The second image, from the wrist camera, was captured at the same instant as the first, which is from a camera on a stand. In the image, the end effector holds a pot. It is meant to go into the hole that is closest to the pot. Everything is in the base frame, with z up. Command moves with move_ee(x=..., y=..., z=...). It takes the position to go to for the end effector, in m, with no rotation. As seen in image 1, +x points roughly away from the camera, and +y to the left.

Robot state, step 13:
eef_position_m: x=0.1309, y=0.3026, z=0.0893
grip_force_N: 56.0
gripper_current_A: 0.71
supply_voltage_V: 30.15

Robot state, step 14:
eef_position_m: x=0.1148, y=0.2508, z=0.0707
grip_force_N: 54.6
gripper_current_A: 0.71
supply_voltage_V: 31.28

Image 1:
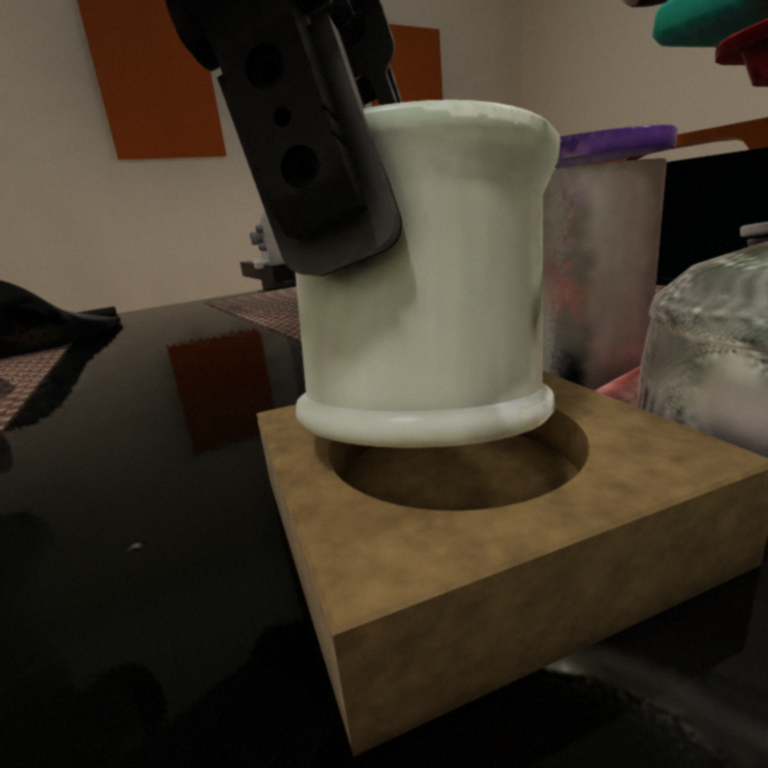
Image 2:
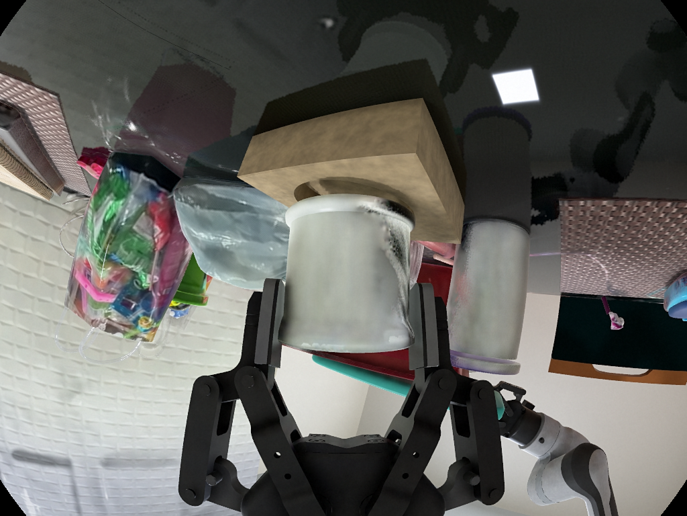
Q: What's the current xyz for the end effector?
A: x=0.1148, y=0.2508, z=0.0707
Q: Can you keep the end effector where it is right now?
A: move_ee(x=0.1148, y=0.2508, z=0.0707)
